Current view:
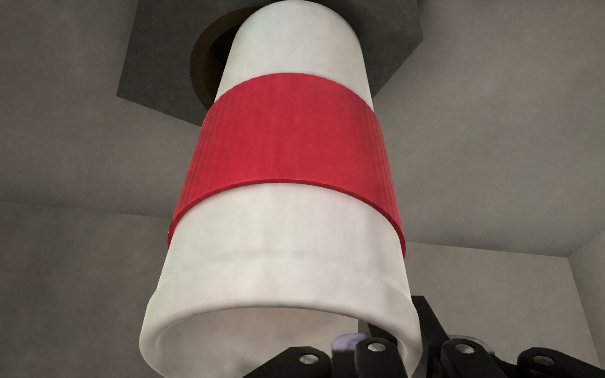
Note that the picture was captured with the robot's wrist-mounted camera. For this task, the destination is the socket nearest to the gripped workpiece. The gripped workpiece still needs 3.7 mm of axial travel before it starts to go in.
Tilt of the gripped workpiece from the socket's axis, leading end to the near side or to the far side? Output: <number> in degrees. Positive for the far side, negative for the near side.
+4
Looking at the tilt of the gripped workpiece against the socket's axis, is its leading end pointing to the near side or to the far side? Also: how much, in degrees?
4 deg to the far side
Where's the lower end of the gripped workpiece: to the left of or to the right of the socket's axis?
Right
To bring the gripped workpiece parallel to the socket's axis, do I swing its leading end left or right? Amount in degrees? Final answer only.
0 deg
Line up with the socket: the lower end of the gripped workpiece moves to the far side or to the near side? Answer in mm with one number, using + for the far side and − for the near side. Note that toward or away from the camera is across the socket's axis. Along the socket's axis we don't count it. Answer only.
+16
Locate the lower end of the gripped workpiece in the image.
[296, 64]
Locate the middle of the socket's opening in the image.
[272, 82]
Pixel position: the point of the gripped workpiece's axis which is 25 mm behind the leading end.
[295, 95]
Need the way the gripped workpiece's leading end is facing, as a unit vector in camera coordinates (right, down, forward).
[0.02, -0.82, 0.58]
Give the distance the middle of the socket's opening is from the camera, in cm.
26.9 cm
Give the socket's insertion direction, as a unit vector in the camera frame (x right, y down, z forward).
[0.02, -0.86, 0.52]
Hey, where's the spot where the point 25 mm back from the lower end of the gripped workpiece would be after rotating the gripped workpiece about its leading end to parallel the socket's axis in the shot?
[295, 98]
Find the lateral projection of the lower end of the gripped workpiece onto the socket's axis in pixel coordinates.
[272, 87]
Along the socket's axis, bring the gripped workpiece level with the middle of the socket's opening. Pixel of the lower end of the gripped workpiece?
[296, 59]
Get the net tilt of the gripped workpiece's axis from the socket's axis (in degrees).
4
